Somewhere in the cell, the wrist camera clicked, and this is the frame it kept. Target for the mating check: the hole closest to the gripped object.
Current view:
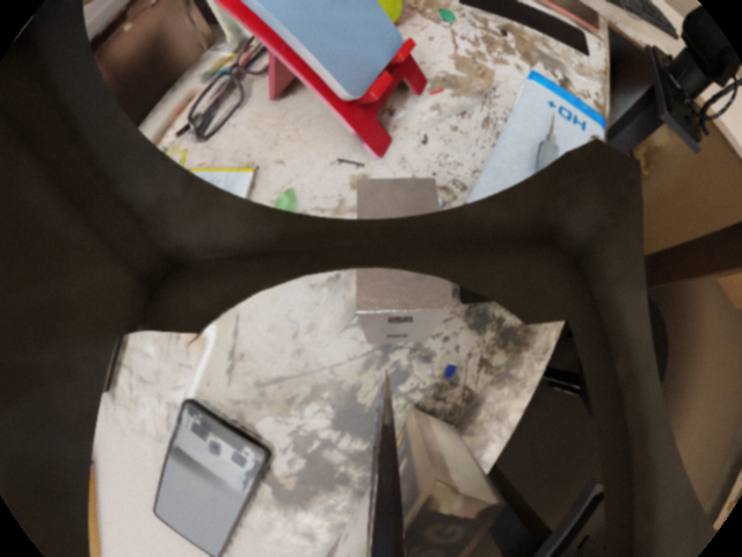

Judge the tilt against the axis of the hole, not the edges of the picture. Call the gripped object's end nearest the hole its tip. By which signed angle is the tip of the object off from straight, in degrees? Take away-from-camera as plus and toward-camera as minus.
+8°
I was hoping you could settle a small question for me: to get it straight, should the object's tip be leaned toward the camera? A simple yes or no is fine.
Yes
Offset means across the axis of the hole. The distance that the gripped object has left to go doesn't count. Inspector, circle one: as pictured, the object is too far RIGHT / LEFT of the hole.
Left
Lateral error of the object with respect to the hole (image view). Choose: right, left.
Left
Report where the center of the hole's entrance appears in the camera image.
(401, 320)
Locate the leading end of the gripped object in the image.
(383, 371)
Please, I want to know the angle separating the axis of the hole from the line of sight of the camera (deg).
77
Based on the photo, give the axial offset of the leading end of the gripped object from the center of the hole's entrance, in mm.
18
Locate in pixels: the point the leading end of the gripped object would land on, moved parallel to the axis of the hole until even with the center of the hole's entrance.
(382, 320)
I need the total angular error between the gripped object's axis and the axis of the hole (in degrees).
8
